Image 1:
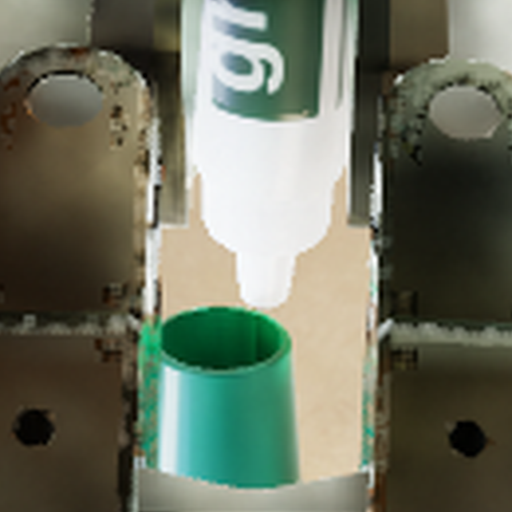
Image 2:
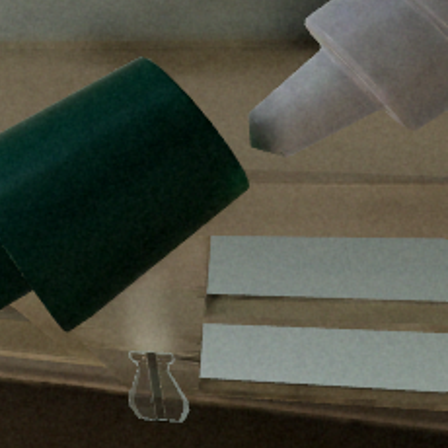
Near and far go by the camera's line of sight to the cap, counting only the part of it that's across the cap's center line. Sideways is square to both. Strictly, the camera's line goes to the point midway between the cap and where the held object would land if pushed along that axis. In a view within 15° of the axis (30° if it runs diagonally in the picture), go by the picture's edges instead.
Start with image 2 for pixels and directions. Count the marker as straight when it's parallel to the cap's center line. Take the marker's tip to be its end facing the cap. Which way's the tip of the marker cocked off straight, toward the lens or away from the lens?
Away

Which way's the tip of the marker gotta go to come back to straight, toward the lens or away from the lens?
Toward

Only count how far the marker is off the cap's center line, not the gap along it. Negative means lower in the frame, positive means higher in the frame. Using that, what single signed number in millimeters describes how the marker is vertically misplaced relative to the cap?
-4.7 mm

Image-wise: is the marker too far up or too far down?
Too far down
